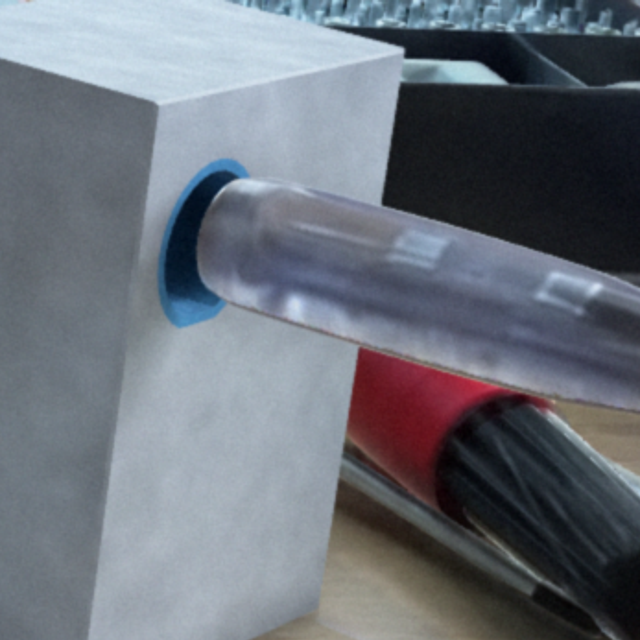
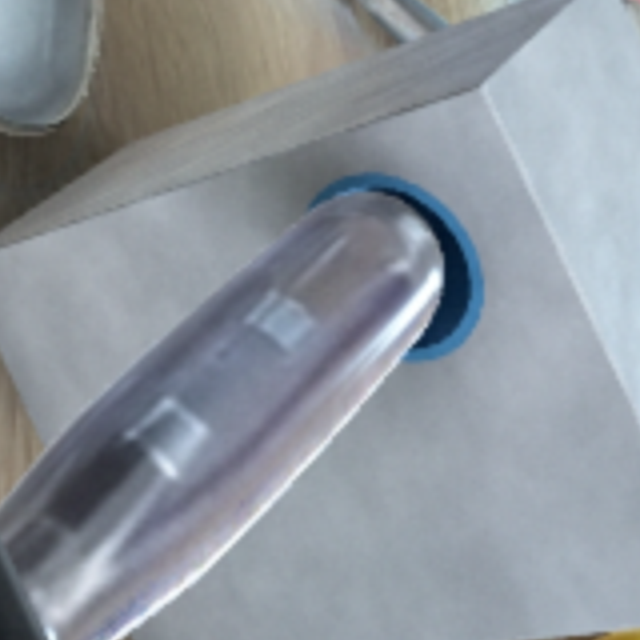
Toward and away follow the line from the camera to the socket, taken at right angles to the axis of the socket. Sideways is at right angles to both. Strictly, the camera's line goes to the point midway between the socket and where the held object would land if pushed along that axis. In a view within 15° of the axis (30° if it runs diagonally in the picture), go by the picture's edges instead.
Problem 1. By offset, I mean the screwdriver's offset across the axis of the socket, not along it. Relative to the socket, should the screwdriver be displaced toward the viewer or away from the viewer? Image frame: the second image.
Away from the viewer

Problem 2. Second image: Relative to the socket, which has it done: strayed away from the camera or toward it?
toward

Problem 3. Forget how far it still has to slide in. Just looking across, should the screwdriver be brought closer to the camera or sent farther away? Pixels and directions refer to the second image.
farther away
